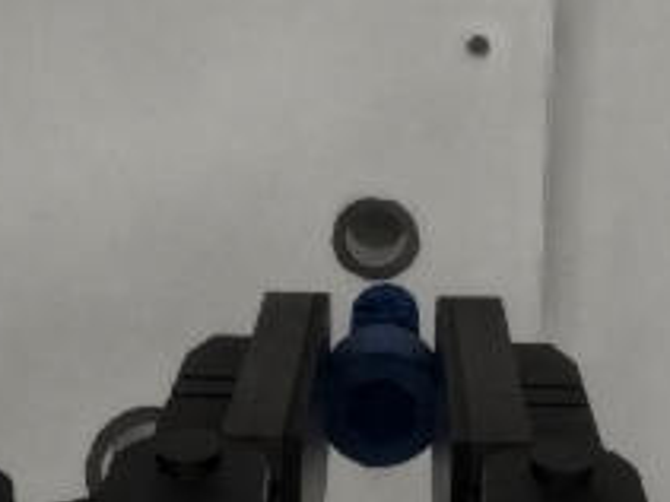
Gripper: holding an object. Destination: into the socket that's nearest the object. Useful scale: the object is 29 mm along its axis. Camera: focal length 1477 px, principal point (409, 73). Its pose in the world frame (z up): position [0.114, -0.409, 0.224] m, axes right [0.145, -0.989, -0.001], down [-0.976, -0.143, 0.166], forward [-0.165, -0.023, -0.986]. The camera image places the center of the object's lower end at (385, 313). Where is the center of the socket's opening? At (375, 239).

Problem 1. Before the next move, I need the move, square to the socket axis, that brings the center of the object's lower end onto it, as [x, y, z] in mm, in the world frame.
[-2.2, 1.8, 0.0]

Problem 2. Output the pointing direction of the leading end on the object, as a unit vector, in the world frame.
[0.02, 0.00, -1.00]

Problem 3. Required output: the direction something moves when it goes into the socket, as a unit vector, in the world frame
[0.00, 0.00, -1.00]

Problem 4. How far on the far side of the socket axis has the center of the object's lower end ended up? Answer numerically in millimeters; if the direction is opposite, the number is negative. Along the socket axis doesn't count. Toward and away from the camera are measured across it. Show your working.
Leading end at (385, 313), socket at (375, 239)
Gap along the axis ≈ 38.6 mm
Pushed straight in, it lands at (389, 227)
Its miss has a component of 13.4 px to the near side
Scale that way ≈ 6.63 px/mm
Offset = 13.4 / 6.63 = 2.0 mm
So: -2.0

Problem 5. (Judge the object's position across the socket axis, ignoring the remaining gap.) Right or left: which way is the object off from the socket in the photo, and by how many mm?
Right, 1.9 mm

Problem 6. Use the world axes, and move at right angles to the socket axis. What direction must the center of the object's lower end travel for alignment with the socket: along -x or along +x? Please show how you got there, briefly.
Move right ≈ -1.9 mm, along [0.07, -1.00, 0.00]
Move to the far side ≈ 2.0 mm, along [-1.00, -0.07, 0.00]
x: -1.9 × 0.07 + 2.0 × -1.0 = -2.1 mm
So: -x

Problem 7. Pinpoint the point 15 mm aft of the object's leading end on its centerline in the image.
(382, 361)

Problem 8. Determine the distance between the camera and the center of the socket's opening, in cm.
21.7 cm

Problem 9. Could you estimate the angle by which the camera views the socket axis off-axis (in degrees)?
16

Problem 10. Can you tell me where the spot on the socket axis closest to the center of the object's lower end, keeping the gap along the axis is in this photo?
(367, 328)

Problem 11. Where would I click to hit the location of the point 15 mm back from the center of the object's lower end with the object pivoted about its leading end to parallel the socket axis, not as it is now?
(382, 358)
